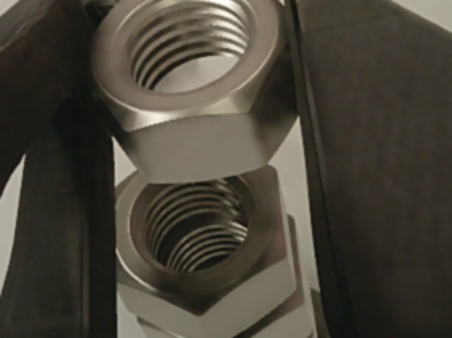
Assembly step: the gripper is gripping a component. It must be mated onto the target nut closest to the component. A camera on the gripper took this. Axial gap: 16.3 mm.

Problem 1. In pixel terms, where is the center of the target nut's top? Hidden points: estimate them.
x=190, y=215
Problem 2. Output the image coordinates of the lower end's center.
x=206, y=105
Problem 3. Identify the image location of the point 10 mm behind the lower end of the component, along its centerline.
x=187, y=50
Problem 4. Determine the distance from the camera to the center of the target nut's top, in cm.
13.1 cm
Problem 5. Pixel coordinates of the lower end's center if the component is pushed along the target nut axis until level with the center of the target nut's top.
x=230, y=177
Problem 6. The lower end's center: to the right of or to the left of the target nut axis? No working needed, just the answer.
Right
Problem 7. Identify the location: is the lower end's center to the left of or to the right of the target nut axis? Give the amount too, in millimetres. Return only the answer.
Right, 6.7 mm
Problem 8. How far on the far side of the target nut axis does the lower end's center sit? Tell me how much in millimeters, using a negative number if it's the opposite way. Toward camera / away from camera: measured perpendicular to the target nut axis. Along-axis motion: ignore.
3.5
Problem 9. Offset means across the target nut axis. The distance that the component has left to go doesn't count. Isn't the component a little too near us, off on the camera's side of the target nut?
No
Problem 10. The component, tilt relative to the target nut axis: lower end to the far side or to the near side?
Near side
